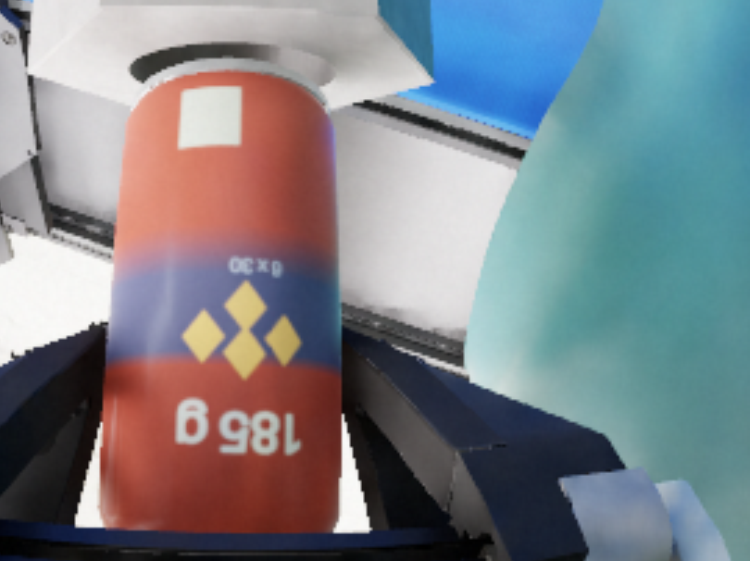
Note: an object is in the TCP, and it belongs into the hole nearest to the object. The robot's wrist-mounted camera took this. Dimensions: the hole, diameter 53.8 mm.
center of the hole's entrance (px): (232, 74)
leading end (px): (230, 113)
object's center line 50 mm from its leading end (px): (225, 303)
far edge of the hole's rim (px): (231, 98)
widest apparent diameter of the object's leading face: 197 px
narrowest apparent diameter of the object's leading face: 99 px
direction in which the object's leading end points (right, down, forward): [0.03, -0.94, 0.33]
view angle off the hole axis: 74 degrees
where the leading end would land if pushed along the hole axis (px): (231, 74)
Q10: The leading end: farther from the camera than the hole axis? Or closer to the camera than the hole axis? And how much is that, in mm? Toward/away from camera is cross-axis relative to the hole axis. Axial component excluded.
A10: Hard to tell from this view: probably between 9.0 mm closer and 3.0 mm farther. I'd look again from closer, or from another side.
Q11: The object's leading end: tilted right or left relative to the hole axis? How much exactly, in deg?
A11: right, 1 degree
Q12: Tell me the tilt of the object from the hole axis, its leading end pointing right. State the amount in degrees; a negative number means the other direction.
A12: +1
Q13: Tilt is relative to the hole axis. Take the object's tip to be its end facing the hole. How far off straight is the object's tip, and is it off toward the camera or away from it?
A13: 18°, away from the camera
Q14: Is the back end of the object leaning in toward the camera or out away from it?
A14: toward
